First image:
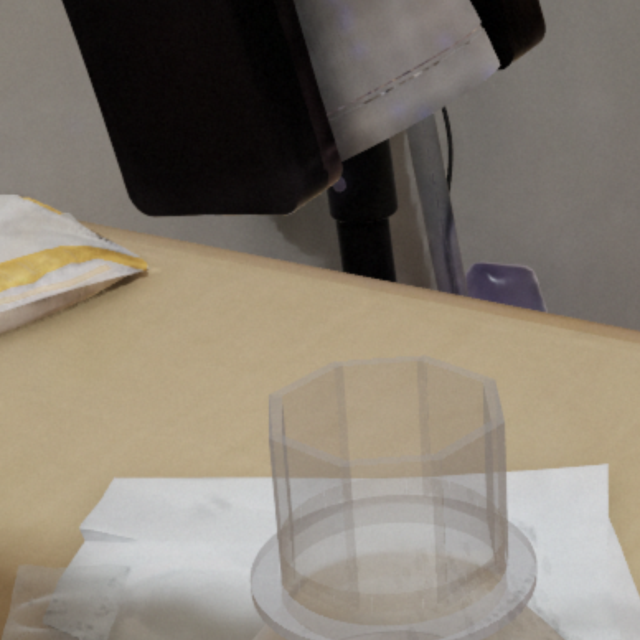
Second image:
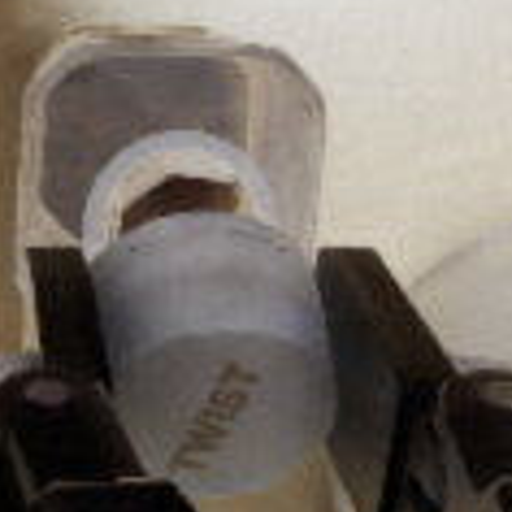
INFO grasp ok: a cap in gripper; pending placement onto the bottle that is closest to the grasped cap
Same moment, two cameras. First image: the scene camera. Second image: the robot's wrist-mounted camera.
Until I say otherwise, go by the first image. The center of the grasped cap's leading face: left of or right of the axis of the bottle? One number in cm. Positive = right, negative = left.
-0.1

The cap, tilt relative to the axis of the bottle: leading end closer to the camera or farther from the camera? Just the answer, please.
Closer

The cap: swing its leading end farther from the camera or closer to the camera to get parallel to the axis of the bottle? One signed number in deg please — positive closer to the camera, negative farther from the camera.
-13

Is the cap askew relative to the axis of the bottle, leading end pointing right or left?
Right

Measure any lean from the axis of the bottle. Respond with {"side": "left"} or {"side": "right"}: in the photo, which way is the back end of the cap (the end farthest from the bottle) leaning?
{"side": "left"}

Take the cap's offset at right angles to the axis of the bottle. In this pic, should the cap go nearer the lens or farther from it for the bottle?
Nearer
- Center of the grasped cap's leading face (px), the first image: [359, 133]
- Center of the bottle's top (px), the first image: [384, 407]
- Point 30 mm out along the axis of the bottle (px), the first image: [368, 142]
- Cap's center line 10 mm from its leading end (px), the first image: [314, 44]
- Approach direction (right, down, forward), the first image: [0.04, 0.89, 0.46]
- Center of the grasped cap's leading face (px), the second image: [192, 308]
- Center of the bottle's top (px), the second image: [188, 248]
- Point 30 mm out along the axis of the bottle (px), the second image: [206, 290]
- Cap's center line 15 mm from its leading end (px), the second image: [207, 384]
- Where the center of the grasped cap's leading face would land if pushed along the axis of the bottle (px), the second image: [176, 263]
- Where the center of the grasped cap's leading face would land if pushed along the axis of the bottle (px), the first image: [375, 396]
